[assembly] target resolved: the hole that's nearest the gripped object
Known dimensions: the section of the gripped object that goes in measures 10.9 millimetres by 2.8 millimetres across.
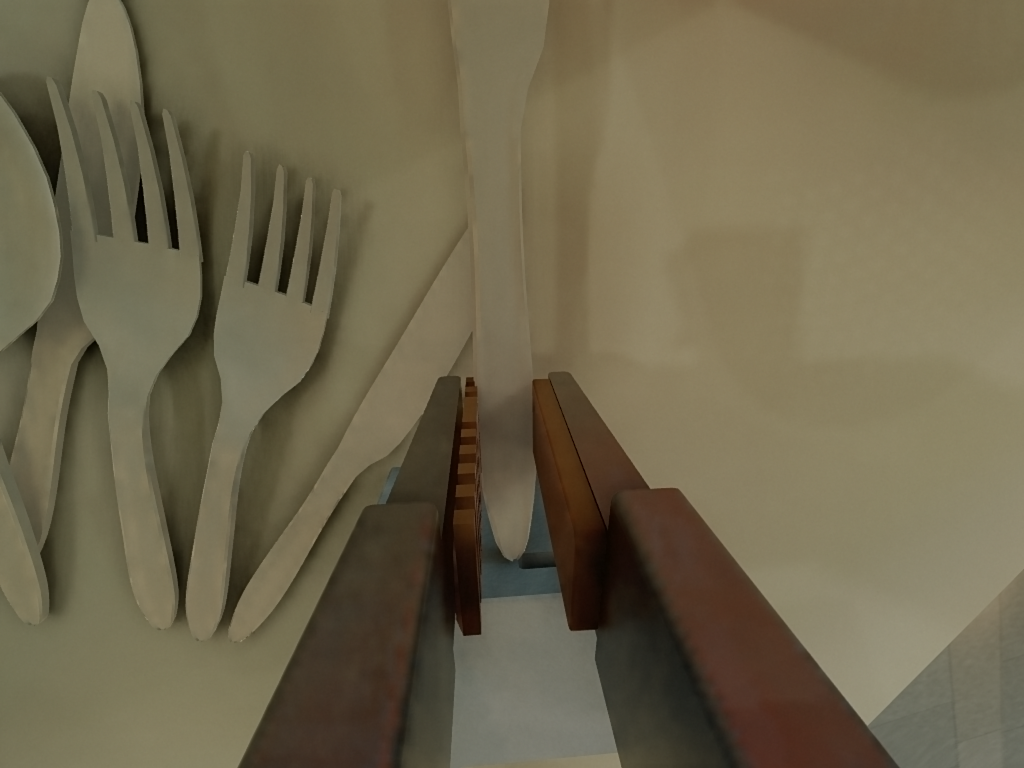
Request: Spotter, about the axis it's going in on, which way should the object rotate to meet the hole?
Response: Clockwise
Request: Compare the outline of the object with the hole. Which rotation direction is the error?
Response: Counterclockwise
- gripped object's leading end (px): [512, 556]
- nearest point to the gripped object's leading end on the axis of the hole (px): [548, 557]
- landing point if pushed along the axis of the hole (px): [513, 558]
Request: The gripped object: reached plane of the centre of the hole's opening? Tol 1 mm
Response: yes
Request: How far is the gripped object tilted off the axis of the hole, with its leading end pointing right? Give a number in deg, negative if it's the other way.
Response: 1
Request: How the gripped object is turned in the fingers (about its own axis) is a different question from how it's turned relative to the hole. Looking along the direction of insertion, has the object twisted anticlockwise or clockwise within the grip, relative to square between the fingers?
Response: anticlockwise
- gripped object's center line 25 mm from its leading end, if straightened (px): [508, 448]
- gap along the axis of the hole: 0.06 cm
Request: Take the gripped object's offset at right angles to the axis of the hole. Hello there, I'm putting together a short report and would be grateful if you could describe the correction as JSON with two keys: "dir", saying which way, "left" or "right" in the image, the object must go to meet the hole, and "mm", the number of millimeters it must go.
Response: {"dir": "right", "mm": 7.3}
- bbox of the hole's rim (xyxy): [517, 549, 581, 569]
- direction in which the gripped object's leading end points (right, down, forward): [0.04, 0.94, 0.34]
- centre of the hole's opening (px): [548, 559]
